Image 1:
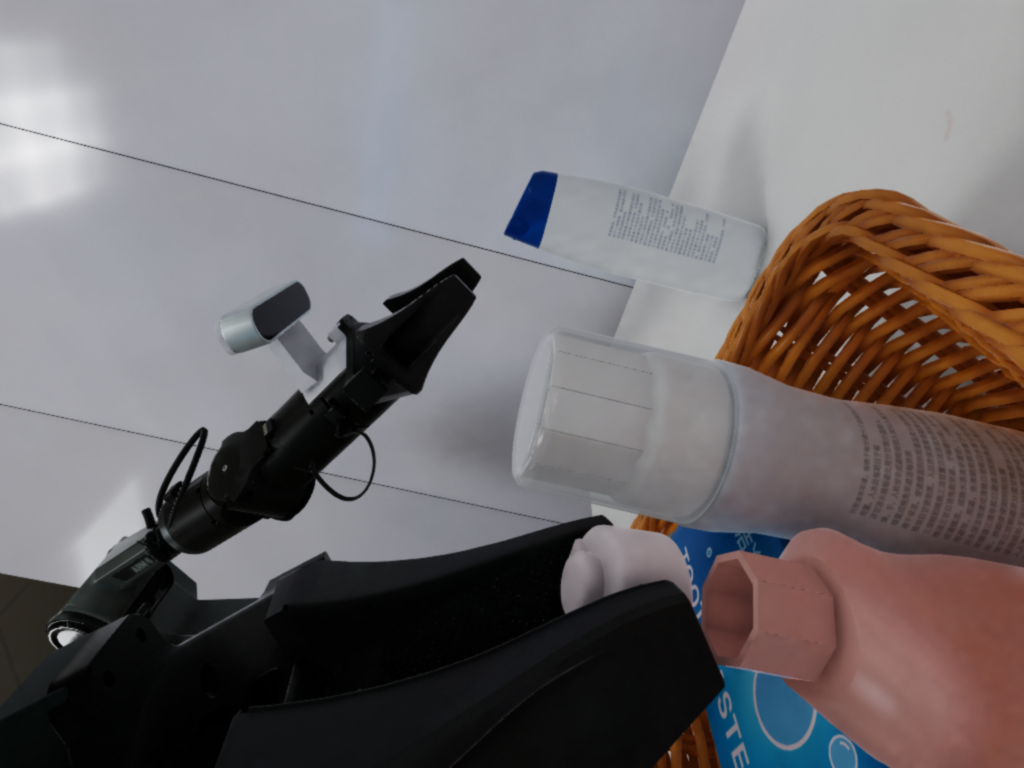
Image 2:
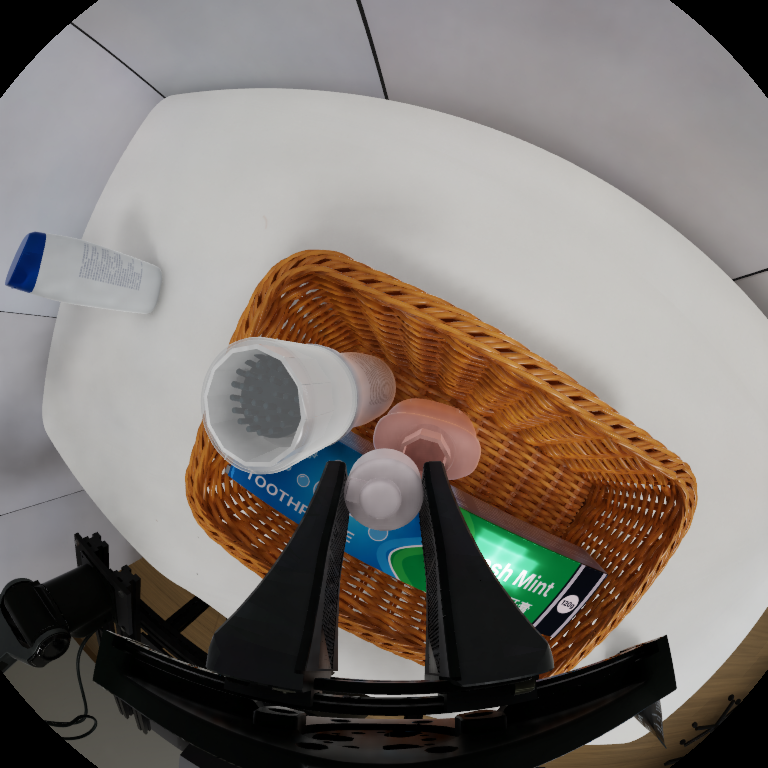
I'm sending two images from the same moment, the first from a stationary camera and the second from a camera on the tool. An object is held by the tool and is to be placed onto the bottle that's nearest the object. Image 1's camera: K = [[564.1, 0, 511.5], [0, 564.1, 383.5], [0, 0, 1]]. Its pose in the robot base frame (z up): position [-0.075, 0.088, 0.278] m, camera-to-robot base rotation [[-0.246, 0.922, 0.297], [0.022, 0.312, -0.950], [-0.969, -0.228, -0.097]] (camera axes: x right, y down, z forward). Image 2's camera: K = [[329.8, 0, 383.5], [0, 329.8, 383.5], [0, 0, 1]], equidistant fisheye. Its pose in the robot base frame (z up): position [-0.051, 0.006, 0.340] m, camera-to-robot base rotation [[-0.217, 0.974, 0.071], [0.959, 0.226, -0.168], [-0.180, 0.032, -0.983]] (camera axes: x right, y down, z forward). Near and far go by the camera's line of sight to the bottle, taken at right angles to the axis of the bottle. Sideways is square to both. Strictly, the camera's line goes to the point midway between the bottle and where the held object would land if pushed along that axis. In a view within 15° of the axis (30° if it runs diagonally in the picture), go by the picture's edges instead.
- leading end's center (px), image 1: [658, 598]
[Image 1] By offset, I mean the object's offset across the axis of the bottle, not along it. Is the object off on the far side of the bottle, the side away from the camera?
Yes
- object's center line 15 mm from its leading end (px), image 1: [589, 590]
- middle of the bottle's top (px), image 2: [423, 461]
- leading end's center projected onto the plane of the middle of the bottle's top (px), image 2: [388, 476]
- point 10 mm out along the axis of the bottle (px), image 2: [421, 469]
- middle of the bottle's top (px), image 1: [727, 607]
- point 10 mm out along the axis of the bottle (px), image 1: [674, 597]
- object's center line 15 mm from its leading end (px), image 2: [383, 497]
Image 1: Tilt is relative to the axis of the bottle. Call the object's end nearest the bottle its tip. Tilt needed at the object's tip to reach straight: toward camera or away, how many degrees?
Toward, 7°
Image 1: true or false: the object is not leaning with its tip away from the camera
false
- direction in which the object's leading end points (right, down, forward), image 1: [0.95, 0.19, 0.24]
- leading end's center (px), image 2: [384, 481]
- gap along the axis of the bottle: 6.6 mm
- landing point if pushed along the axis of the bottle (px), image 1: [689, 604]
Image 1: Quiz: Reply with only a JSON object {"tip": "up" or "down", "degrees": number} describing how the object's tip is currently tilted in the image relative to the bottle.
{"tip": "up", "degrees": 4}
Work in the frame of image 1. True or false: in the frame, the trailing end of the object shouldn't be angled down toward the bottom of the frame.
True
